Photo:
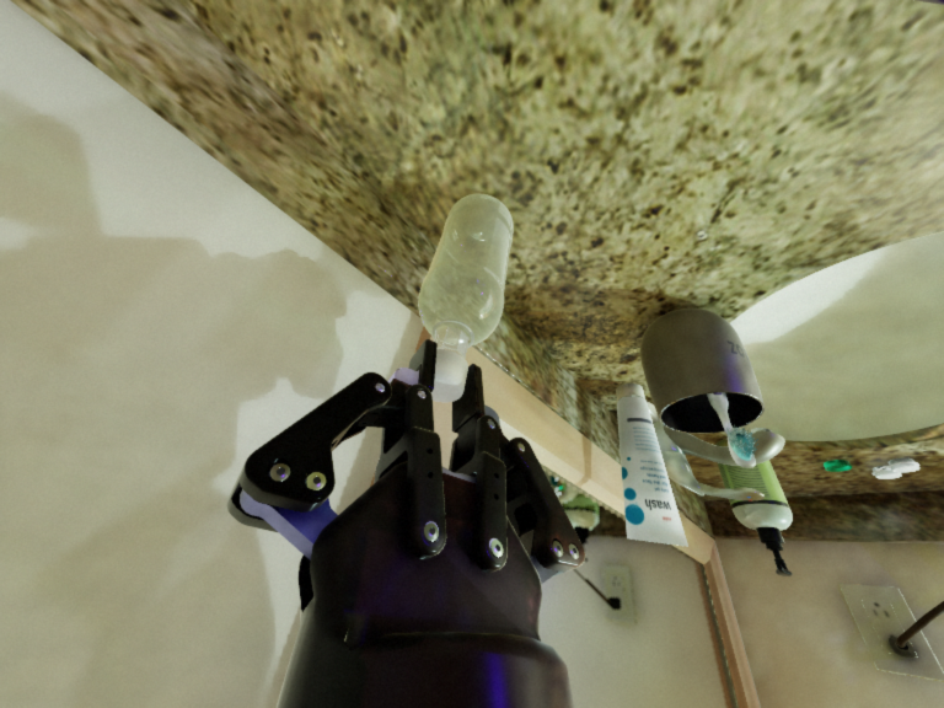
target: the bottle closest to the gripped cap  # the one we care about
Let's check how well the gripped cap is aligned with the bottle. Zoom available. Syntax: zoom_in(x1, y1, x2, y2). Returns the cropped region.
zoom_in(380, 300, 510, 430)
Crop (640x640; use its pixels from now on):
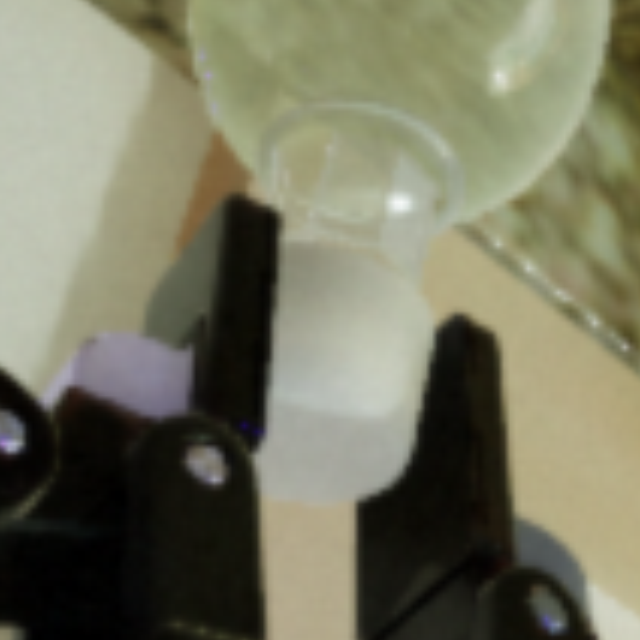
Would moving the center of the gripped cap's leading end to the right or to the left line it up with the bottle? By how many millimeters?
0.5 mm right
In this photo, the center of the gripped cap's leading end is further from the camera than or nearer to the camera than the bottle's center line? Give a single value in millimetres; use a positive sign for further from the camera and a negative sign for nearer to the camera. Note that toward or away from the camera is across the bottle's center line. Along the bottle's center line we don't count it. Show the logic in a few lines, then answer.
Leading end at [320, 315], bottle at [333, 282]
Gap along the axis ≈ 7.6 mm
Pushed straight on, it lands at [333, 266]
Its miss has a component of 15.8 px nearer to the camera
Scale that way ≈ 4.72 px/mm
Offset = 15.8 / 4.72 = 3.3 mm
So: -3.3
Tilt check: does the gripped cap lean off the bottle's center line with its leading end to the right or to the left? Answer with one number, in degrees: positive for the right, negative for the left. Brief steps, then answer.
Leading end at [320, 315]
10 mm back along its center line: [305, 382]
If it were straight, that would be at [303, 383]
The difference has a component of 1.5 px to the right
At about 8.57 px/mm, that's 1.5 / 8.57 = 0.2 mm
Its back end leans asin(0.2 / 10) = 1° that way, so its leading end points to the left
So: -1
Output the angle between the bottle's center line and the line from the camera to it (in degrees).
54
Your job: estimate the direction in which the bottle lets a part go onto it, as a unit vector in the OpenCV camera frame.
[0.15, -0.78, 0.61]
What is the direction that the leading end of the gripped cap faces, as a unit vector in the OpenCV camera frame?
[0.13, -0.77, 0.62]
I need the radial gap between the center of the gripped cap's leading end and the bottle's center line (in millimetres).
3.4
